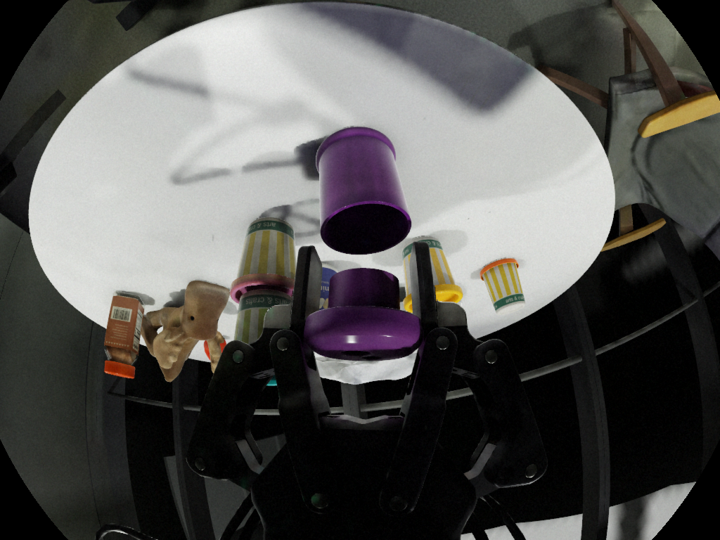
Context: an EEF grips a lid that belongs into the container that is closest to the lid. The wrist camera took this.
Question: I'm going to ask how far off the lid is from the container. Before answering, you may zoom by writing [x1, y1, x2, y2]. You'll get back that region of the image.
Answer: [220, 110, 500, 390]
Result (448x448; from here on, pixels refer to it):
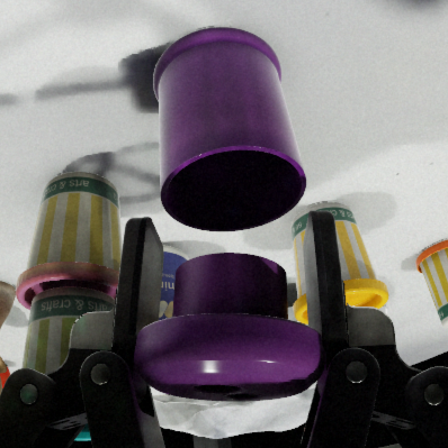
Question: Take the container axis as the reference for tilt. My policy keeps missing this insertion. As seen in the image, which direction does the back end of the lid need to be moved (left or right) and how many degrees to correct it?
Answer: Right, 7 degrees
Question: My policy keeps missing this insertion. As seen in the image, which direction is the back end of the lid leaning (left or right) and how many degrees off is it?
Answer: Left, 7 degrees
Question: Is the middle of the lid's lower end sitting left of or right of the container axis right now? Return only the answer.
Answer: left
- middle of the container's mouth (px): (234,194)
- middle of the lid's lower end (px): (231,277)
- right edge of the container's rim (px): (301,186)
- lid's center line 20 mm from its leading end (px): (229,352)
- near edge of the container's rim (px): (229,150)
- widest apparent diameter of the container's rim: 135 px
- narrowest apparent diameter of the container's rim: 77 px
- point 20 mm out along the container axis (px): (242,255)
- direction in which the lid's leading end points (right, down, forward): [0.02, -0.89, 0.45]
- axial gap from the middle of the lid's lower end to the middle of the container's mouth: 26.1 mm
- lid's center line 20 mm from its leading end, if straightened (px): (239,351)
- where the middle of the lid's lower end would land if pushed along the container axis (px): (221,196)
